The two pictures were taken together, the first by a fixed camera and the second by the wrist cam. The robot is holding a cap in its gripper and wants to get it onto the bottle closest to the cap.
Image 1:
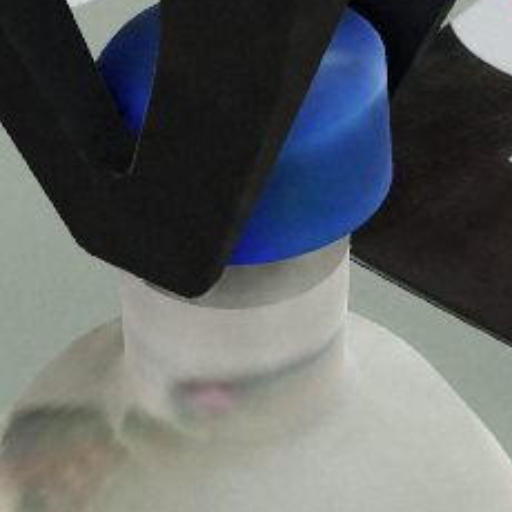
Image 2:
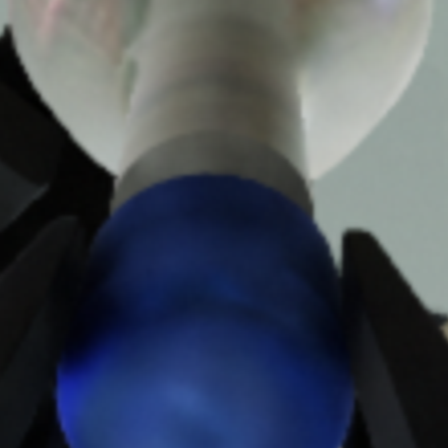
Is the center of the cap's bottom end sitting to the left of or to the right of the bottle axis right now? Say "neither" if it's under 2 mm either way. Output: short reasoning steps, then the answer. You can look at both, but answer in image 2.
Leading end at (210, 290), bottle at (212, 219)
Gap along the axis ≈ 7.9 mm
Pushed straight on, it lands at (213, 234)
Its miss has a component of 1.5 px to the right
Scale that way ≈ 8.42 px/mm
Offset = 1.5 / 8.42 = 0.2 mm
Answer: neither
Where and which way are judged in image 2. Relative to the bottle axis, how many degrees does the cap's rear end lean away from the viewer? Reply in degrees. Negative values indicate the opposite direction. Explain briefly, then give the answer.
If it were straight, the cap would be seen about 46° from end-on
It's seen about 40° from end-on
Its rear end leans 46 - 40 = 6° toward the viewer, so its leading end points away from the viewer
Answer: -6
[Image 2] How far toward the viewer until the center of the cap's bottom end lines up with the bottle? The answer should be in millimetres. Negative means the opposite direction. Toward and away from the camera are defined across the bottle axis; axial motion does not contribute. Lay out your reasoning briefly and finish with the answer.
Image 2: leading end at (210, 290), bottle at (212, 219)
Image 1: leading end at (251, 177), bottle at (234, 230)
Let g be the gap along the axis, d the offset away from image 2's camera, and s the offset to the right in image 2
s ≈ 0.2 mm
In image 2 it looks 6.9 mm out along the axis: 0.68 g + 0.74 d = 6.9
In image 1 it looks 5.3 mm out along the axis: 0.77 g - 0.37 d + 0.52 s = 5.3
Solving: g = 7.8 mm, d = 2.2 mm
Answer: 2.2
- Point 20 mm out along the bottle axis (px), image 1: (231, 70)
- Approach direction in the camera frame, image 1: [-0.03, 0.78, 0.62]
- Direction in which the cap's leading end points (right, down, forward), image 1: [0.06, 0.80, 0.59]
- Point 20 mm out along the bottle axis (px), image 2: (205, 378)
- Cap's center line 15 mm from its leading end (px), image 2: (203, 412)
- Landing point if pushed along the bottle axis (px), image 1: (252, 237)
